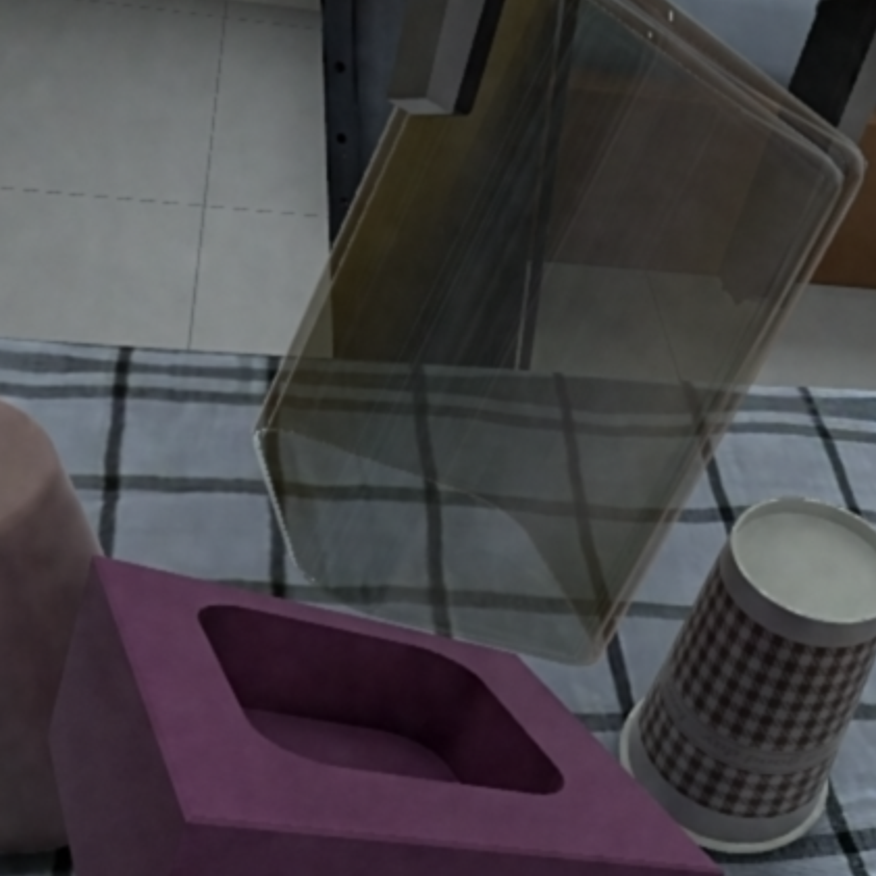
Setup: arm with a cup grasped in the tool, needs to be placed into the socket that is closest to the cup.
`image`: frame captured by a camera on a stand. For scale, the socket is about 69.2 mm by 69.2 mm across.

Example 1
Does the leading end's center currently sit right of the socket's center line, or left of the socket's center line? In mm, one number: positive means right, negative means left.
-2
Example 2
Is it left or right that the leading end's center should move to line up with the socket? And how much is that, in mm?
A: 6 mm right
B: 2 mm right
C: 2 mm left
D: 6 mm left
B
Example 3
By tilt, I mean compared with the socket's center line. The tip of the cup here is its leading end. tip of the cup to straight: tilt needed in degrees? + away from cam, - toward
-10°
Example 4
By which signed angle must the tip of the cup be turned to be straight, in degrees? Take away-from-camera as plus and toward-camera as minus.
-10°
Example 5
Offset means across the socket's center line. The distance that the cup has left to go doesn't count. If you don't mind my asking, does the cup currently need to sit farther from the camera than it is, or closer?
farther
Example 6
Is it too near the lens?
Yes
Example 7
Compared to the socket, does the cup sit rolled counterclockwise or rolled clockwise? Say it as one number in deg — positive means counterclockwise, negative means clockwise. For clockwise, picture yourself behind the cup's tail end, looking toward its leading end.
-1
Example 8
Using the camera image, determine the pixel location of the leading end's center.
[428, 545]
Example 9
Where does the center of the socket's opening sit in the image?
[382, 696]
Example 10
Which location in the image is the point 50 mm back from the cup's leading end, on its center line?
[550, 298]
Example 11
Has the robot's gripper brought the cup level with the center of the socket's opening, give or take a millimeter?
no
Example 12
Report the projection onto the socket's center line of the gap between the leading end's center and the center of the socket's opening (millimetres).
35 mm
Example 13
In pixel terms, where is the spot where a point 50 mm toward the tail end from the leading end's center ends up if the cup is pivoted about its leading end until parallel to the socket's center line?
[527, 281]
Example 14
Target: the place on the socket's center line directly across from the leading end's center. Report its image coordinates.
[441, 541]
